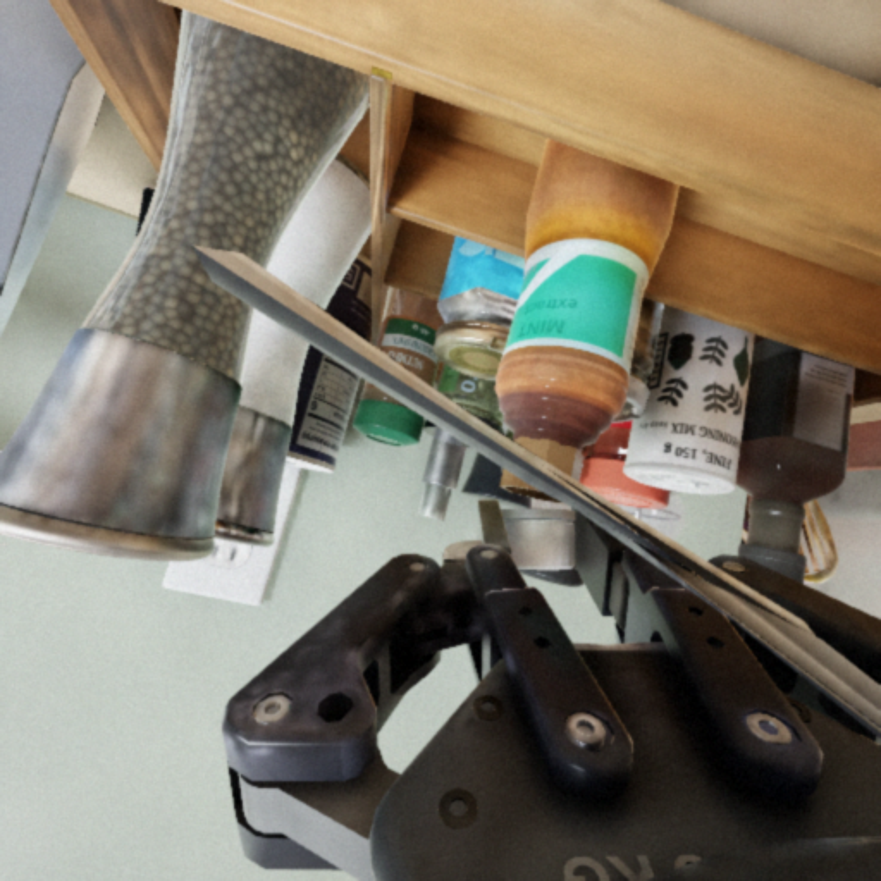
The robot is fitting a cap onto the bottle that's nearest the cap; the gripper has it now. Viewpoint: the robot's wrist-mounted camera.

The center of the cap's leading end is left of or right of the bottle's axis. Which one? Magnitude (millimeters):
left, 0.3 mm

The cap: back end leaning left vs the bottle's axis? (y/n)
no

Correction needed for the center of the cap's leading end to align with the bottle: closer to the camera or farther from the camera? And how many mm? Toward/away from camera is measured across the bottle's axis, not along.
Can't tell exactly from this view: probably between 24.0 mm closer and 4.0 mm closer. A closer look or another angle would help.

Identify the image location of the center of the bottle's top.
[536, 494]

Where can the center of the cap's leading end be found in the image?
[531, 511]

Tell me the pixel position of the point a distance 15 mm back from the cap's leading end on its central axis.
[533, 554]

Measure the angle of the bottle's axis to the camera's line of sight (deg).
83°

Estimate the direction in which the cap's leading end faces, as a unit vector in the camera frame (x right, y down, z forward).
[0.01, -0.97, 0.22]

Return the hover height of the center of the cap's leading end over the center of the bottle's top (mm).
4.6 mm

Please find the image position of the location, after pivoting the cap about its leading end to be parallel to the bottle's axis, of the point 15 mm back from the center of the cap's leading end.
[523, 553]

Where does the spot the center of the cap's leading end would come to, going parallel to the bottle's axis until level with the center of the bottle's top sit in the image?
[534, 499]
